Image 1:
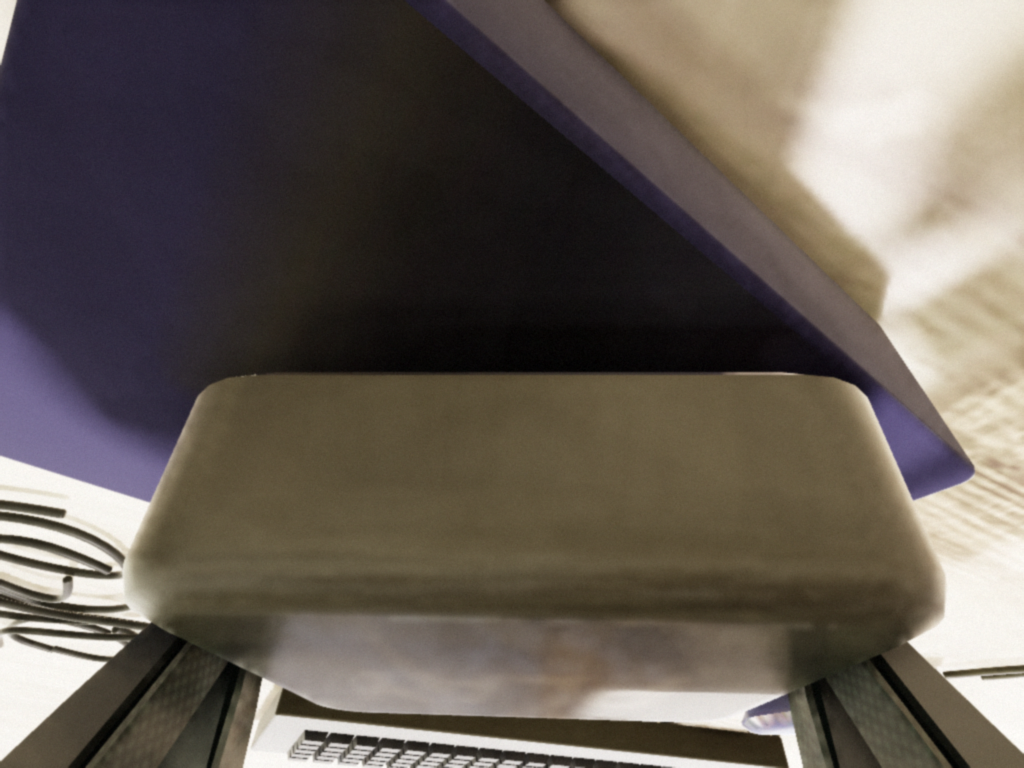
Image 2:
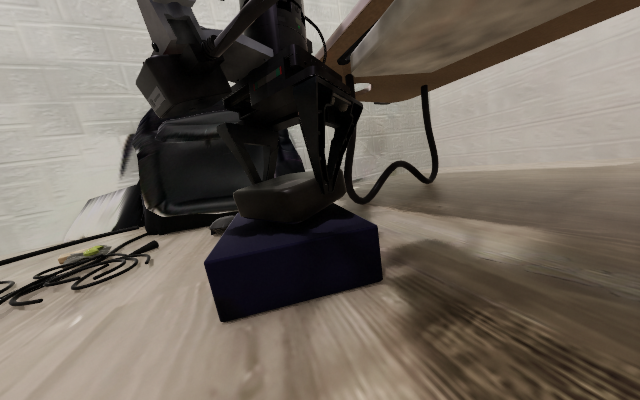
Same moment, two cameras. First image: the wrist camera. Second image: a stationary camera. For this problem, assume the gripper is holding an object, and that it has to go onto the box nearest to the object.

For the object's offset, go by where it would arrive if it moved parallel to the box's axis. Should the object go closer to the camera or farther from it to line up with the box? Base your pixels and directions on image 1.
Farther
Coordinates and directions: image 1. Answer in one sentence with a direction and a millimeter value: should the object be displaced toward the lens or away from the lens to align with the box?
It should be displaced 3.4 mm away from the lens.
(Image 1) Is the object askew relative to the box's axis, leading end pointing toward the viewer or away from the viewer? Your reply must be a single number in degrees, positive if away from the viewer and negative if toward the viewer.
-6
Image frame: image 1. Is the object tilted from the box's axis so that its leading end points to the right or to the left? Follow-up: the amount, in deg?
left, 1 degree
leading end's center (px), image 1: (525, 503)
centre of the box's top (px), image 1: (438, 453)
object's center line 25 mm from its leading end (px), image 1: (523, 655)
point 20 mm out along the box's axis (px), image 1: (422, 547)
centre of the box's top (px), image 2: (284, 216)
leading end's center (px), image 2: (295, 206)
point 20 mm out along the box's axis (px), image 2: (281, 198)
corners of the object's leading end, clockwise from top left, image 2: (239, 219), (292, 195), (348, 194), (299, 226)
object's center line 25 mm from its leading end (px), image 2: (289, 182)
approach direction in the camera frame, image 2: [0.15, 0.97, 0.18]
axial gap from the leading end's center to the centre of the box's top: 11.5 mm
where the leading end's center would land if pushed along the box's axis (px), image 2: (297, 217)
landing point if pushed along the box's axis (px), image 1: (527, 451)
